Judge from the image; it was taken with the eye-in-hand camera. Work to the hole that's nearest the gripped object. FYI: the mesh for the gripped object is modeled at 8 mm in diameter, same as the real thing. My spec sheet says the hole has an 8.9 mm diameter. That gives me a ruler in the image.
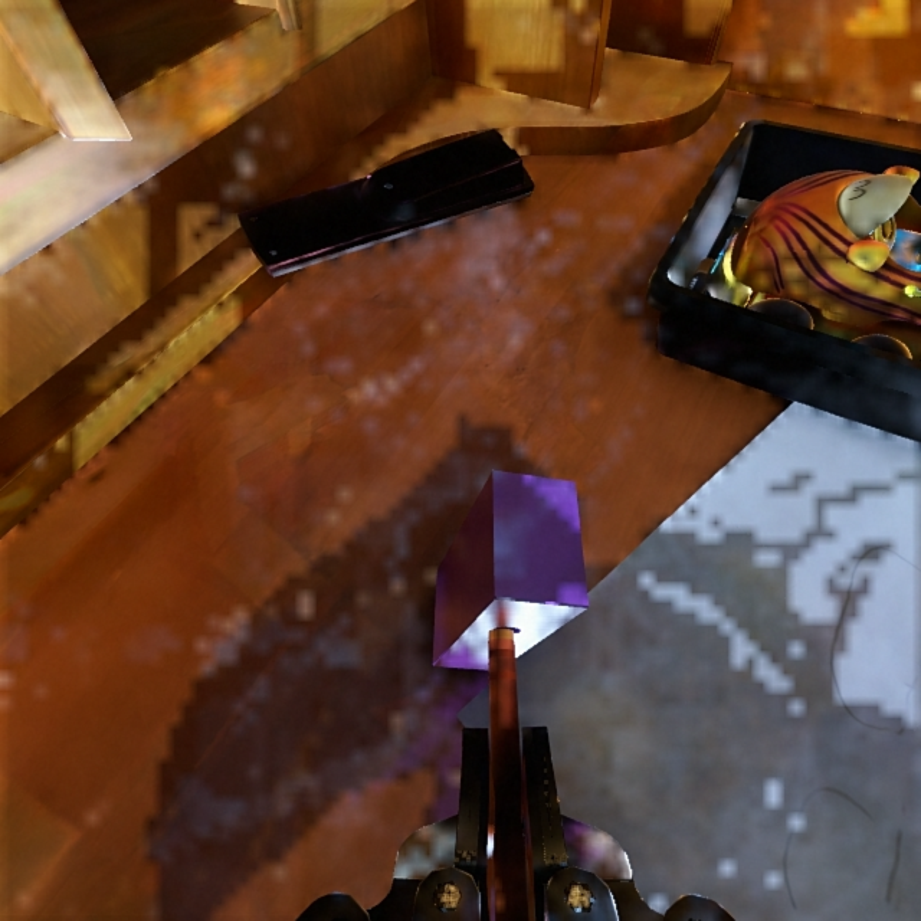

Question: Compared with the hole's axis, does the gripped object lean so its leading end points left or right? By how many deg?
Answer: left, 1 degree
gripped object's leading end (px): (500, 631)
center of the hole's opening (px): (506, 630)
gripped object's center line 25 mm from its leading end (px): (504, 723)
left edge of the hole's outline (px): (491, 630)
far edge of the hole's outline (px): (506, 634)
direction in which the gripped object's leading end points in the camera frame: [0.00, -0.85, 0.53]
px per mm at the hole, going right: 3.3
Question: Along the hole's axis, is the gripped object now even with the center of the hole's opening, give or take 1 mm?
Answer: yes
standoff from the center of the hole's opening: 0.3 mm
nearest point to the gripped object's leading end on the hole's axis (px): (506, 631)
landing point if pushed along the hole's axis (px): (500, 630)
